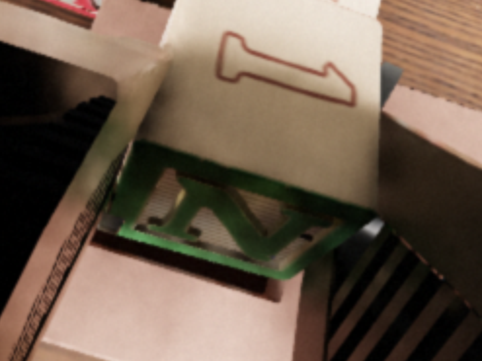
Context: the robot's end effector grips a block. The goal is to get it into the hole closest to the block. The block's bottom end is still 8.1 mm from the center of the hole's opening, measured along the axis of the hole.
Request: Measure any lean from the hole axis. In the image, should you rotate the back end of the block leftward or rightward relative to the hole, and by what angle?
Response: Leftward, 12°
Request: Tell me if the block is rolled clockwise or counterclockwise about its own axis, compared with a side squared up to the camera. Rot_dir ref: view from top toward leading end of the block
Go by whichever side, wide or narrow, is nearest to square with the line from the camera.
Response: counterclockwise
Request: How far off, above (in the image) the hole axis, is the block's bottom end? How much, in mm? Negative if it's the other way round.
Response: -0.6
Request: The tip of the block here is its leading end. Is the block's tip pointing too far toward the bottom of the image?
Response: Yes
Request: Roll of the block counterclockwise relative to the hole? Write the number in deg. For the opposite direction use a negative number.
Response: 3
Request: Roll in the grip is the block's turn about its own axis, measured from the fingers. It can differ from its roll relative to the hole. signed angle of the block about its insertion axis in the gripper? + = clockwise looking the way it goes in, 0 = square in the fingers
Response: -3°
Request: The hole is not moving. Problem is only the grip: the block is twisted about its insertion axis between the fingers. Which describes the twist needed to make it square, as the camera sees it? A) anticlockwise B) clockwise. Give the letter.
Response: B
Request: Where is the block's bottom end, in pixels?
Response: (214, 166)
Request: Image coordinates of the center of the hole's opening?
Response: (211, 167)
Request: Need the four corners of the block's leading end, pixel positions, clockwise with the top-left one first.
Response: (152, 64), (306, 115), (287, 283), (97, 230)
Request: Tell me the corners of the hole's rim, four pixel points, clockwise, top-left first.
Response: (150, 45), (330, 103), (280, 304), (76, 241)
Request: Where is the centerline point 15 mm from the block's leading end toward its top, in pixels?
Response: (243, 123)
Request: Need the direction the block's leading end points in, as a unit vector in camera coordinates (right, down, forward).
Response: [-0.33, 0.57, 0.75]
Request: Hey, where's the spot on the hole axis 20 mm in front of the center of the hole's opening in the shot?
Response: (221, 152)
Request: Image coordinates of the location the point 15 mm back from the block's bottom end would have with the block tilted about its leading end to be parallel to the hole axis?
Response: (222, 153)
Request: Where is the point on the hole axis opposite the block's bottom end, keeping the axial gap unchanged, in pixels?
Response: (215, 162)
